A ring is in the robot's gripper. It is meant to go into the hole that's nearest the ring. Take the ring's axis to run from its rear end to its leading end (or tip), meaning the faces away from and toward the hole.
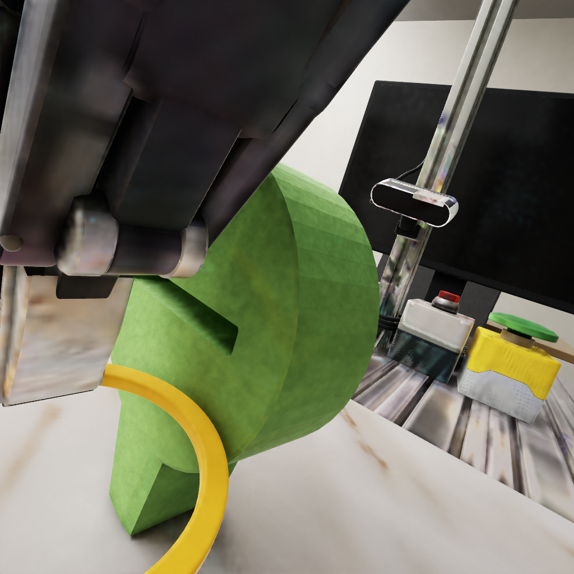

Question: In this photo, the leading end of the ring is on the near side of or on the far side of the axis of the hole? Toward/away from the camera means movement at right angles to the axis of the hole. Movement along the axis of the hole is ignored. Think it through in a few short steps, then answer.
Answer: Leading end at [207, 422], hole at [173, 297]
Gap along the axis ≈ 0.5 mm
Pushed straight in, it lands at [208, 422]
Its miss has a component of 31.9 px to the near side
Scale that way ≈ 2.03 px/mm
Offset = 31.9 / 2.03 = 15.7 mm
Answer: near side

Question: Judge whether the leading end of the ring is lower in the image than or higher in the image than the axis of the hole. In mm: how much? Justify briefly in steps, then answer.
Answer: Leading end at [207, 422], hole at [173, 297]
Gap along the axis ≈ 0.5 mm
Pushed straight in, it lands at [208, 422]
Its miss has a component of 125.9 px toward the bottom of the picture
Scale that way ≈ 3.66 px/mm
Offset = 125.9 / 3.66 = 34.4 mm
Answer: lower, 34.4 mm

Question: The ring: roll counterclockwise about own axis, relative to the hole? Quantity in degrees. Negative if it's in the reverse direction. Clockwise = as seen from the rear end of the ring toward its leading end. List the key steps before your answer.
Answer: Across its leading end, its midline runs from [189, 398] to [227, 449]
Matched to the hole, that would run from [188, 402] to [228, 445]
So it's rolled about 8° clockwise
Answer: -8
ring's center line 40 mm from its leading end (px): [9, 483]
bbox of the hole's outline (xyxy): [129, 256, 239, 358]
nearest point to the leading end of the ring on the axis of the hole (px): [172, 297]
